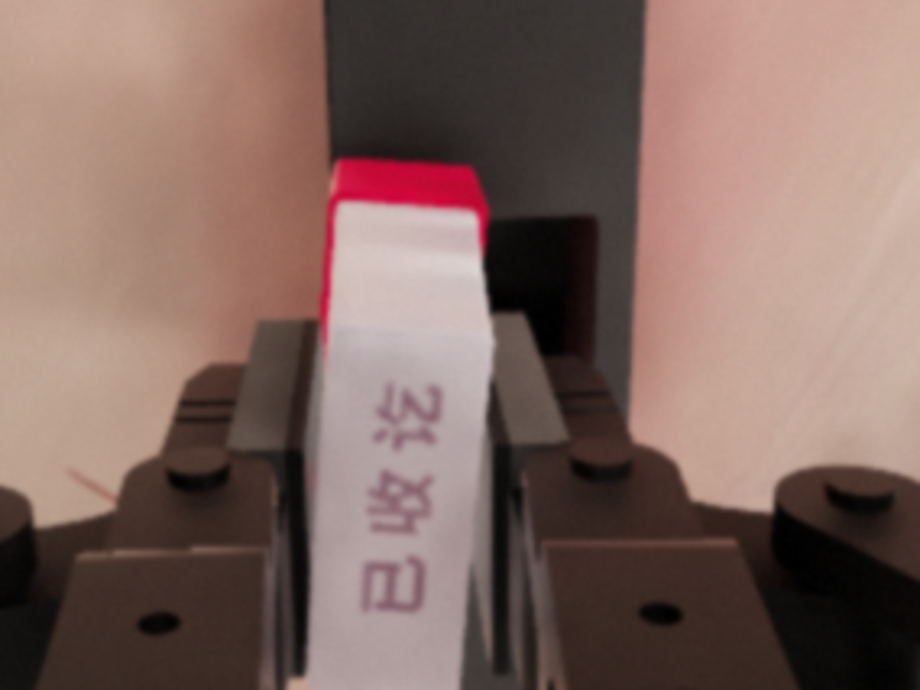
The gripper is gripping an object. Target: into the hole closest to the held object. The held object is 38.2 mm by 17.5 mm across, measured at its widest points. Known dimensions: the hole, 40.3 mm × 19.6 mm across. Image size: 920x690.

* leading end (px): (391, 308)
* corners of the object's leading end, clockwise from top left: (334, 155), (476, 166), (446, 454), (312, 443)
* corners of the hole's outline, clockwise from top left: (442, 219), (599, 215), (590, 498), (445, 501)
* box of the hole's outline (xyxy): [442, 215, 599, 501]
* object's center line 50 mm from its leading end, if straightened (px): (400, 502)
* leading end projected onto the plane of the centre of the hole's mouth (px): (391, 299)
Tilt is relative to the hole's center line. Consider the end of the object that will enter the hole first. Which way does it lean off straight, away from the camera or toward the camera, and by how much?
Away from the camera, 5°
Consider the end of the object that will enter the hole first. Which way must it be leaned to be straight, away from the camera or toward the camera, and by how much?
Toward the camera, 5°
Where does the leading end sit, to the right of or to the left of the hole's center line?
left
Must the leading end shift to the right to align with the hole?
yes
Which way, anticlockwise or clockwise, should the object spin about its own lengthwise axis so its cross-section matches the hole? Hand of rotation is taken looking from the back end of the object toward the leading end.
anticlockwise
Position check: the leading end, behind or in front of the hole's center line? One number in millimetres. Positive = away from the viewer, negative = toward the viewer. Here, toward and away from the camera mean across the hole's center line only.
-12
